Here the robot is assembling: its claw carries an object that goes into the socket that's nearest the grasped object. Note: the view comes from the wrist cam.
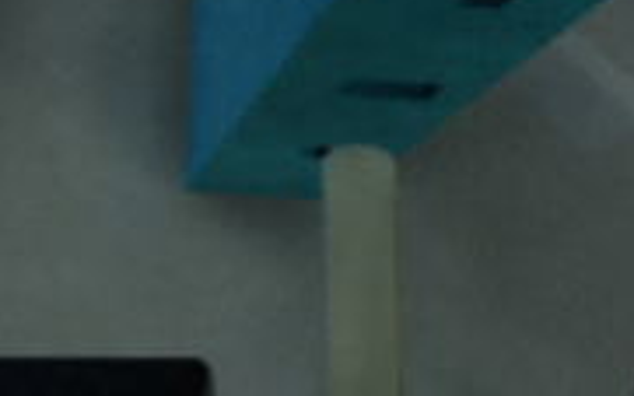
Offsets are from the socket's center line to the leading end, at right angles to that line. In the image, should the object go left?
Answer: No

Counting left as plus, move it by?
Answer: -3.9 mm

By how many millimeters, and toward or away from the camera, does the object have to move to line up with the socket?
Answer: 6.8 mm away from the camera.
